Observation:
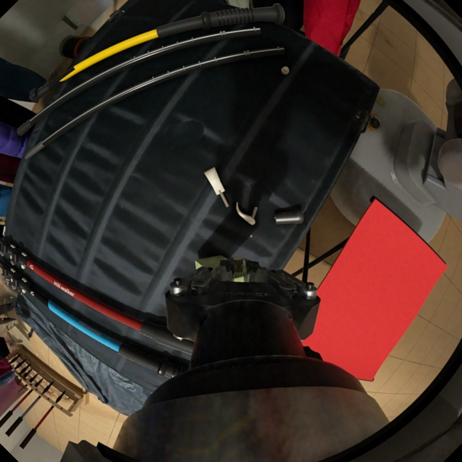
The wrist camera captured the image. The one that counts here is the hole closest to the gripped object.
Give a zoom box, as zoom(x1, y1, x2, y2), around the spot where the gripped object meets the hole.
zoom(180, 210, 280, 310)
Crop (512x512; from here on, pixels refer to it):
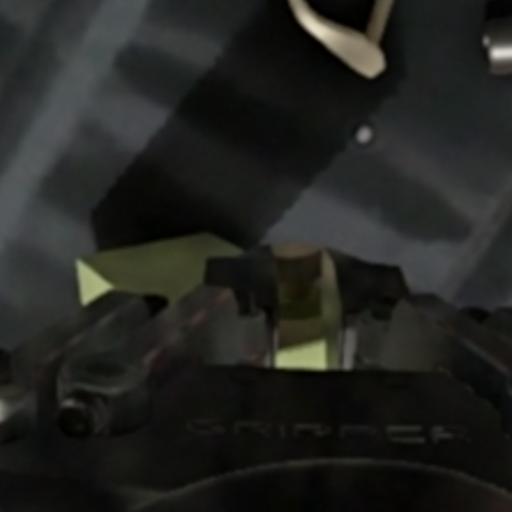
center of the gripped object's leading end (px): (297, 294)
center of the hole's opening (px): (298, 310)
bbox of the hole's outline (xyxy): [266, 300, 330, 320]
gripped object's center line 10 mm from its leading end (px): (293, 249)
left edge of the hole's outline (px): (265, 313)
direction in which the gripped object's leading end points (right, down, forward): [0.08, 0.99, 0.15]
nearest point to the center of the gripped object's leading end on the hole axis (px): (297, 300)
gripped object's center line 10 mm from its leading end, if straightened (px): (293, 249)
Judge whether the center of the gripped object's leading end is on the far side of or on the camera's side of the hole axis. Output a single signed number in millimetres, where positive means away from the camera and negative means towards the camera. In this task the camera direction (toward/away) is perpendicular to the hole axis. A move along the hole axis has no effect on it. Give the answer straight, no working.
3.7
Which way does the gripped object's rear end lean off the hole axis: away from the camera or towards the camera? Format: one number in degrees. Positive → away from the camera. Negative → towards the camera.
-1
